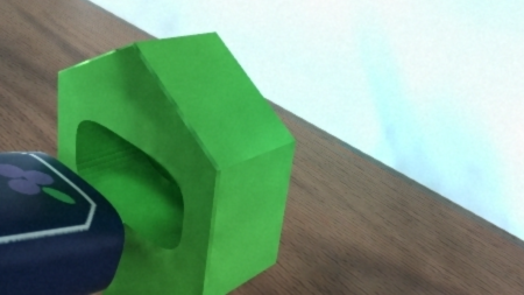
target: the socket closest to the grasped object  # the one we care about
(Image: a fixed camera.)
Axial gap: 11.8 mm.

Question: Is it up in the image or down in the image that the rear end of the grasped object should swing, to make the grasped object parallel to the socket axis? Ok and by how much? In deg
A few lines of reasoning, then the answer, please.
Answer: Leading end at [67, 217]
10 mm back along its center line: [22, 223]
If it were straight, that would be at [20, 235]
The difference has a component of 10.3 px up in the image
At about 4.77 px/mm, that's 10.3 / 4.77 = 2.2 mm
Its rear end leans asin(2.2 / 10) = 13° that way, so its leading end points down in the image
Answer: Down, 13°
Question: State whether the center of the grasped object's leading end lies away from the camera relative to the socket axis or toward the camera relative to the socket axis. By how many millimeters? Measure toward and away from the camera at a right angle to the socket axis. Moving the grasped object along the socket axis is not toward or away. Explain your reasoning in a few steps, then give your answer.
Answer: Leading end at [67, 217], socket at [125, 182]
Gap along the axis ≈ 11.8 mm
Pushed straight in, it lands at [116, 199]
Its miss has a component of 14.0 px away from the camera
Scale that way ≈ 2.21 px/mm
Offset = 14.0 / 2.21 = 6.3 mm
Answer: Away, 6.3 mm
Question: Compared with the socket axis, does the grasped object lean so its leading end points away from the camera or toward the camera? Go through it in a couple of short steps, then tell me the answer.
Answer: Leading end at [67, 217]
10 mm back along its center line: [22, 223]
If it were straight, that would be at [20, 235]
The difference has a component of 3.2 px toward the camera
At about 1.99 px/mm, that's 3.2 / 1.99 = 1.6 mm
Its rear end leans asin(1.6 / 10) = 9° that way, so its leading end points away from the camera
Answer: Away
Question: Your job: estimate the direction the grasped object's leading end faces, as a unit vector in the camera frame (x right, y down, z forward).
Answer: [0.49, 0.08, 0.87]
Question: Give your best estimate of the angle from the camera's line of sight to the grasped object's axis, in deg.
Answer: 58°
